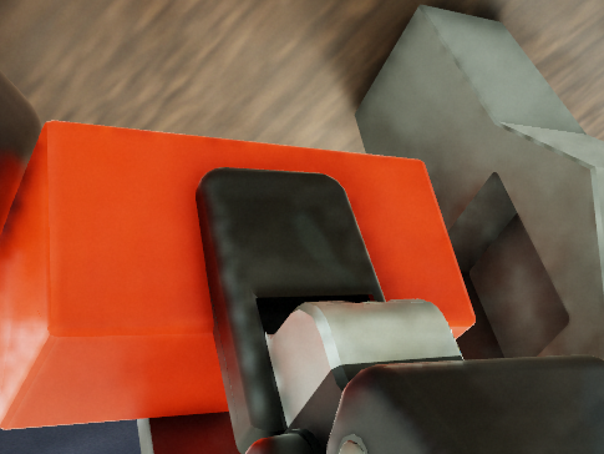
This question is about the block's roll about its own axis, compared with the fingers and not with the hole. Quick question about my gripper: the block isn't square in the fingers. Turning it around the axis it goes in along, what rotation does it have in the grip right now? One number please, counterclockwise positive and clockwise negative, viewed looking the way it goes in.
-7.5°
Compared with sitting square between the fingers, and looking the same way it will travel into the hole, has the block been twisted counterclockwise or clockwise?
clockwise
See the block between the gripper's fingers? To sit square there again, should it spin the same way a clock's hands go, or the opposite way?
It should spin the opposite way to a clock's hands, by 7.5°.
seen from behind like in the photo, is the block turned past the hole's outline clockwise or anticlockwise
clockwise
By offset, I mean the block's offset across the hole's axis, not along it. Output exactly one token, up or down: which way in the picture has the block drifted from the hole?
up
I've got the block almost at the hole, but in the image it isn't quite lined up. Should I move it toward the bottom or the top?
bottom
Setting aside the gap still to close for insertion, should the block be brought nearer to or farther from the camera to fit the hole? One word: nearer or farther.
nearer
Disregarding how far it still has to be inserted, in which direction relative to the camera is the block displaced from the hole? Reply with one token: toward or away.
away
